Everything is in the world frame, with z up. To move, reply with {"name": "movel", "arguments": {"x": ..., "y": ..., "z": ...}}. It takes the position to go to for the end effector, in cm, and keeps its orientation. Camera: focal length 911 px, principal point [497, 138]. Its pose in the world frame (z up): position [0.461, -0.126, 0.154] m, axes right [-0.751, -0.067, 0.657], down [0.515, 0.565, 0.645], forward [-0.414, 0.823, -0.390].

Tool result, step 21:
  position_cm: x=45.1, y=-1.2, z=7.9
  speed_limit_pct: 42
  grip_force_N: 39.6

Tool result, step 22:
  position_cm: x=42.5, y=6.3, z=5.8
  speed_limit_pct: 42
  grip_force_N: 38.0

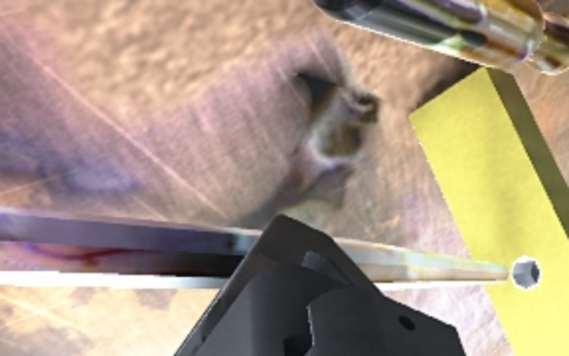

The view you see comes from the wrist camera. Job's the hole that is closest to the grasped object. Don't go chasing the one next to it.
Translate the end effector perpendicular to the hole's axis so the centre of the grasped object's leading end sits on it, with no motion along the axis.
{"name": "movel", "arguments": {"x": 42.3, "y": 6.1, "z": 6.1}}
